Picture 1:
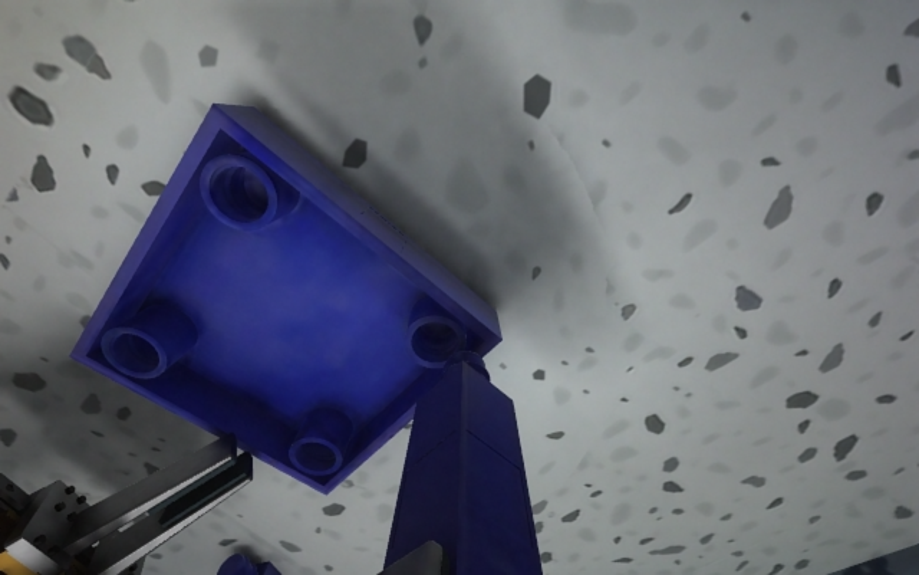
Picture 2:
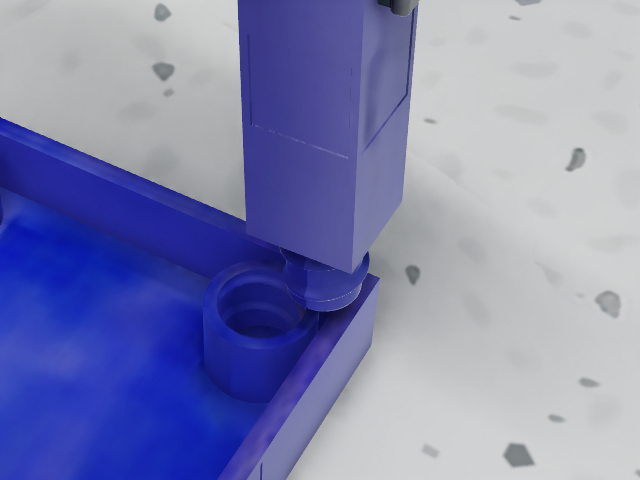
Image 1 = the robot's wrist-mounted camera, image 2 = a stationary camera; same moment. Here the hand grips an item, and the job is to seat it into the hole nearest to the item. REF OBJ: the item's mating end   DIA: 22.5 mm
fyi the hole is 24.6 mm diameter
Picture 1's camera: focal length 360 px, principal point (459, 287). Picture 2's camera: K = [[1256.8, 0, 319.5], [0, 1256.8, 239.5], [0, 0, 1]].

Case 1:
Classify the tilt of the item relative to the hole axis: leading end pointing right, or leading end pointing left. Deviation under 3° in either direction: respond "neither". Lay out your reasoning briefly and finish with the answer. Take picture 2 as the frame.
Leading end at (323, 284)
50 mm back along its center line: (327, 144)
If it were straight, that would be at (335, 149)
The difference has a component of 8.1 px left
At about 4.12 px/mm, that's 8.1 / 4.12 = 2.0 mm
Its back end leans asin(2.0 / 50) = 2° that way, so its leading end points right
Answer: neither
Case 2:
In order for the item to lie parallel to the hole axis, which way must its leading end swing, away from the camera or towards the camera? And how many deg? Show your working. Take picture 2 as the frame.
Leading end at (323, 284)
50 mm back along its center line: (327, 144)
If it were straight, that would be at (335, 149)
The difference has a component of 4.9 px away from the camera
At about 2.81 px/mm, that's 4.9 / 2.81 = 1.7 mm
Its back end leans asin(1.7 / 50) = 2° that way, so its leading end points towards the camera
Answer: away, 2°
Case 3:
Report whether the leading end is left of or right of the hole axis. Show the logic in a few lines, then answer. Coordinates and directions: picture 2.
Leading end at (323, 284), hole at (261, 303)
Gap along the axis ≈ 11.8 mm
Pushed straight in, it lands at (321, 312)
Its miss has a component of 60.5 px right
Scale that way ≈ 3.59 px/mm
Offset = 60.5 / 3.59 = 16.9 mm
Answer: right
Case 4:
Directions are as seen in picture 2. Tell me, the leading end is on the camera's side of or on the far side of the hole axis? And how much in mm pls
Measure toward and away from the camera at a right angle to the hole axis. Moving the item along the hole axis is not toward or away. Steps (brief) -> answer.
Picture 2: leading end at (323, 284), hole at (261, 303)
Picture 1: leading end at (465, 367), hole at (435, 343)
Let g be the gap along the axis, d the offset away from picture 2's camera, and s the offset to the right in picture 2
s ≈ 16.9 mm
In picture 2 it looks 5.5 mm out along the axis: 0.64 g + 0.77 d - 0.03 s = 5.5
In picture 1 it looks 10.6 mm out along the axis: 0.55 g - 0.82 d + 0.14 s = 10.6
Solving: g = 11.9 mm, d = -2.1 mm
Answer: camera's side, 2.1 mm
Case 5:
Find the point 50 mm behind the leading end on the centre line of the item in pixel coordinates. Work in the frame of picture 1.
(463, 445)
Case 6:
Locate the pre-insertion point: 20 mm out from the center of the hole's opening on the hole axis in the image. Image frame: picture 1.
(432, 366)
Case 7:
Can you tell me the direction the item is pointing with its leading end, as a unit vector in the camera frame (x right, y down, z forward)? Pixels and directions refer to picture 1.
[0.02, -0.37, 0.93]
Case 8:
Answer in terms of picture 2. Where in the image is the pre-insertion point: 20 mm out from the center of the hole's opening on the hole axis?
(262, 255)
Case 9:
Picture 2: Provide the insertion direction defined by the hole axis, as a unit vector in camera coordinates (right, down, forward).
[-0.05, 0.68, 0.73]
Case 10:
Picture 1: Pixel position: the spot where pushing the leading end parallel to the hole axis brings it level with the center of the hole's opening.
(464, 353)
